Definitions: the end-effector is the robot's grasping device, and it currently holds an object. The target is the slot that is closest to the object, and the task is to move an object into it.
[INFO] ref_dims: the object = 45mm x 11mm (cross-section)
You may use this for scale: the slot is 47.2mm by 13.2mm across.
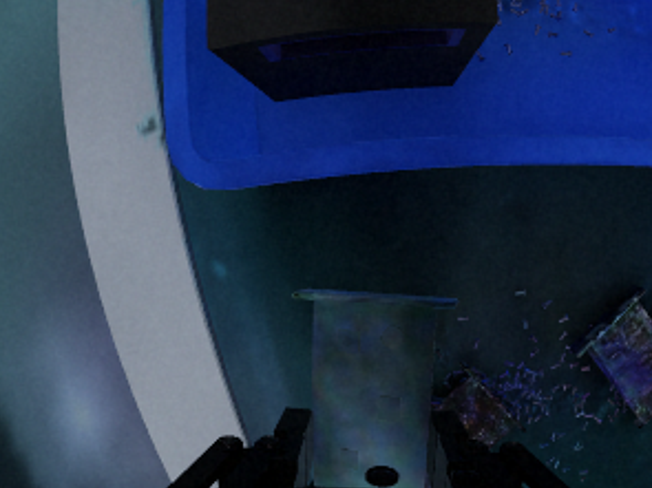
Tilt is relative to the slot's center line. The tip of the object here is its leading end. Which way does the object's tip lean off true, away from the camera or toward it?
Away
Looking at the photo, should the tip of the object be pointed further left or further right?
It should be pointed further left.
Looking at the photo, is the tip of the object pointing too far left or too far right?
It's pointing too far right.
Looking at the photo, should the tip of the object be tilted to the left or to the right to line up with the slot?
To the left.
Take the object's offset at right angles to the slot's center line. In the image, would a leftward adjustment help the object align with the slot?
No
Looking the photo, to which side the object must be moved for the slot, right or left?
Right
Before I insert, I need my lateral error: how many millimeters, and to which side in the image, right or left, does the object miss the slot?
1.8 mm, left
